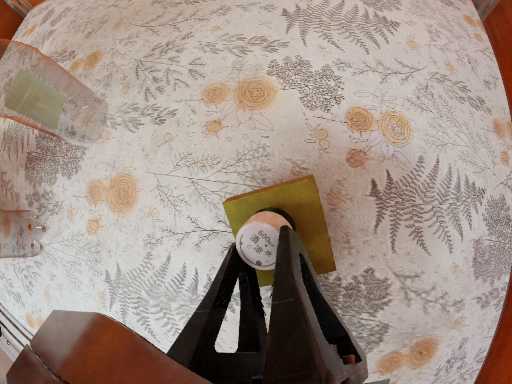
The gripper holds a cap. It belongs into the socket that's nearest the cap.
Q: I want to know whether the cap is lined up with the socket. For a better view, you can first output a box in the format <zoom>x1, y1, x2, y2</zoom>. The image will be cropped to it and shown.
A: <zoom>200, 160, 310, 270</zoom>
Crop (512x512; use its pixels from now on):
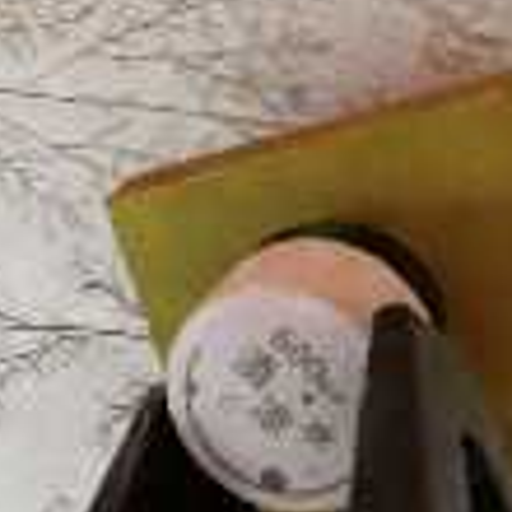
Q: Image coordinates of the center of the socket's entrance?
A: [333, 328]
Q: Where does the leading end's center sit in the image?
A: [321, 352]
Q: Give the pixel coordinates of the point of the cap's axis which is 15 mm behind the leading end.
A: [279, 406]
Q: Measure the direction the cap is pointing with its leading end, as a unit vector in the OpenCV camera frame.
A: [0.36, -0.24, 0.90]
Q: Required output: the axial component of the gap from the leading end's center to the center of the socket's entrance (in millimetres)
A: 13.9 mm
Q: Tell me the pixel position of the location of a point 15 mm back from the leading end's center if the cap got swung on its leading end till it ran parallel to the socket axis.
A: [308, 405]
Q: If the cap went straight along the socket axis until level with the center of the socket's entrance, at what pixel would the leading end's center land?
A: [332, 311]
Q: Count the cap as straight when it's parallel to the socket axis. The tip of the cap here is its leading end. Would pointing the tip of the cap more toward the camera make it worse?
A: Yes
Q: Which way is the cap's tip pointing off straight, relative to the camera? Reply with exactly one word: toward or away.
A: toward
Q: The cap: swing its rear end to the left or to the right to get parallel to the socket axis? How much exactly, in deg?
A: Right, 11.8°
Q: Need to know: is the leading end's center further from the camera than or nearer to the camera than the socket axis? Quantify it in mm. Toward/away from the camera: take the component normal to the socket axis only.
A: Nearer, 2.3 mm
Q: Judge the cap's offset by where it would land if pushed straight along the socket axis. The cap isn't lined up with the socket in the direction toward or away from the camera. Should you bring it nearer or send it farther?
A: Farther
